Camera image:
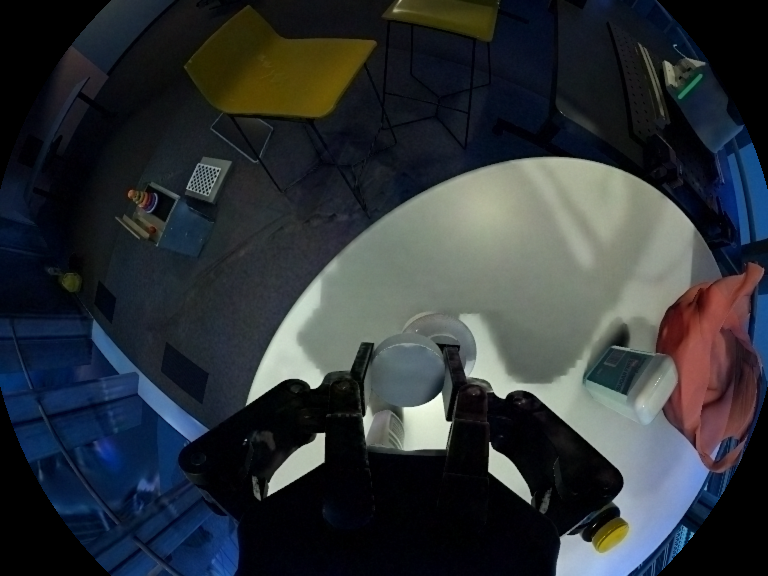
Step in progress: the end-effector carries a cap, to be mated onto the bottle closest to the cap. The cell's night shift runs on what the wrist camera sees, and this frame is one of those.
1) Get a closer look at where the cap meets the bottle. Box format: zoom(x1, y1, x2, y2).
zoom(340, 270, 520, 450)
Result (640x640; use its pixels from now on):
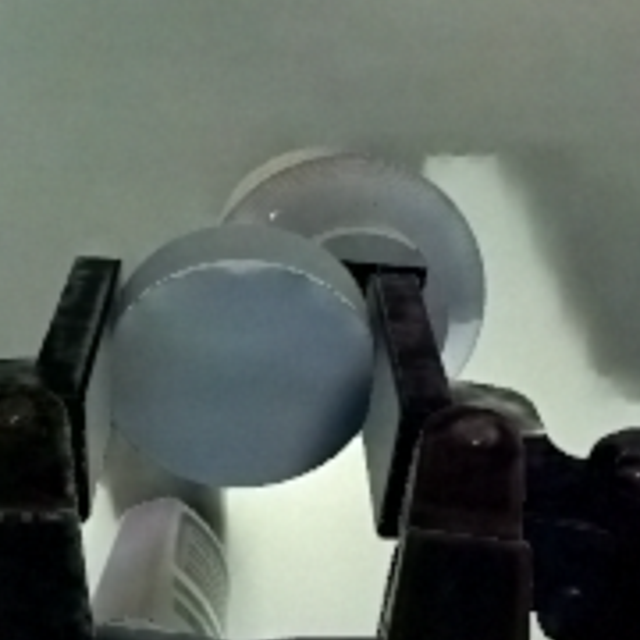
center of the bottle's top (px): (358, 324)
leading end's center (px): (240, 340)
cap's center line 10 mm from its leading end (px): (240, 377)
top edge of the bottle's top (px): (359, 231)
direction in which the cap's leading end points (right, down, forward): [0.09, -0.26, 0.96]
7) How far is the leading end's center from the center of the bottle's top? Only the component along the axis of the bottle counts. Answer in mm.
Unclear from nearly end-on: probably 1 to 18 mm. A look from the side would help.
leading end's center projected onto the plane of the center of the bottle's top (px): (241, 320)
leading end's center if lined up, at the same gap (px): (369, 344)
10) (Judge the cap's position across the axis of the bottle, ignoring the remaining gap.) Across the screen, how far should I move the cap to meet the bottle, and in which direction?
19.6 mm to the right
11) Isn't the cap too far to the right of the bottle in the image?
No
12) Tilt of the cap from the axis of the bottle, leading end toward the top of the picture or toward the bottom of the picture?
up
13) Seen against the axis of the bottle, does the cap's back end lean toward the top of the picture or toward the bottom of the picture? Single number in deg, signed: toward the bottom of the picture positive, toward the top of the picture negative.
+19
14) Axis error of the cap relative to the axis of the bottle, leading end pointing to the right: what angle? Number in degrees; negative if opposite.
0
